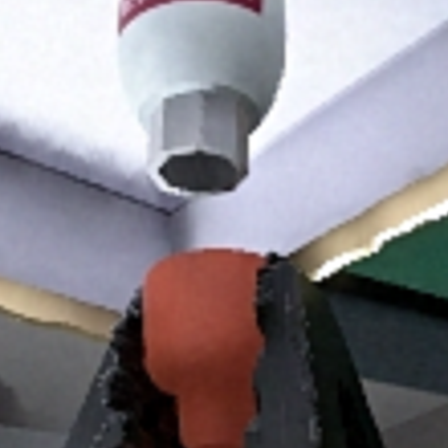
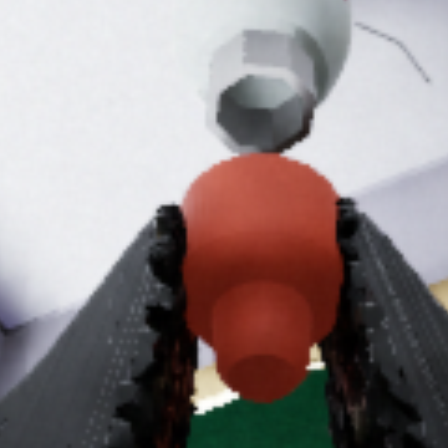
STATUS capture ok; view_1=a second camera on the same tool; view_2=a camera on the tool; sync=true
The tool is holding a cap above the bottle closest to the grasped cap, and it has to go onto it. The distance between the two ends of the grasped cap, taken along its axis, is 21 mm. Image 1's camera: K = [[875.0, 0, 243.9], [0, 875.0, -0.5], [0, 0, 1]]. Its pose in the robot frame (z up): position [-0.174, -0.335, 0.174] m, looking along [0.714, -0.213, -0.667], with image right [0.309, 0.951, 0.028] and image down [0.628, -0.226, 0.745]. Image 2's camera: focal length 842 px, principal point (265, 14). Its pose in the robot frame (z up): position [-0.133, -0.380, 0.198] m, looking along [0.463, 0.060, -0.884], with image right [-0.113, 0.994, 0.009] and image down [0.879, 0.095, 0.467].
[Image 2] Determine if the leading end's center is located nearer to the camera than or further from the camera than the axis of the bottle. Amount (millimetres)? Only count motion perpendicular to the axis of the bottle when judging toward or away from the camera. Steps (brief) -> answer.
Image 2: leading end at (261, 218), bottle at (260, 113)
Image 1: leading end at (215, 278), bottle at (198, 173)
Let g be the gap along the axis, d the offset away from image 2's camera, and s the offset to the right in image 2
s ≈ 0.0 mm
In image 2 it looks 11.9 mm out along the axis: 0.57 g + 0.82 d = 11.9
In image 1 it looks 13.9 mm out along the axis: 0.86 g + 0.45 d - 0.23 s = 13.9
Solving: g = 13.5 mm, d = 5.2 mm
Final answer: Further, 5.2 mm
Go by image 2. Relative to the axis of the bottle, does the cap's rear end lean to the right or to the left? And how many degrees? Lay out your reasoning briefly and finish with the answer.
Leading end at (261, 218)
20 mm back along its center line: (262, 368)
If it were straight, that would be at (262, 365)
The difference has a component of 0.3 px to the right
At about 10.8 px/mm, that's 0.3 / 10.8 = 0.0 mm
Its rear end leans asin(0.0 / 20) = 0° that way
Final answer: 0°
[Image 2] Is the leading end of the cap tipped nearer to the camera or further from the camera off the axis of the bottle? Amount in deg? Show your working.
If it were straight, the cap would be seen about 41° from end-on
It's seen about 43° from end-on
Its rear end leans 43 - 41 = 2° further from the camera, so its leading end points nearer to the camera
Final answer: Nearer, 2°
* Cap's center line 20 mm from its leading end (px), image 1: (217, 441)
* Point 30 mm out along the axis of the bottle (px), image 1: (196, 397)
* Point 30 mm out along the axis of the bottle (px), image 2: (261, 296)
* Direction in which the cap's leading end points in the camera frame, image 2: [-0.01, -0.48, 0.87]
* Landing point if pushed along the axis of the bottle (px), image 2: (260, 147)
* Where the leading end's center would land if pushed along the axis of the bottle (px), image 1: (214, 189)
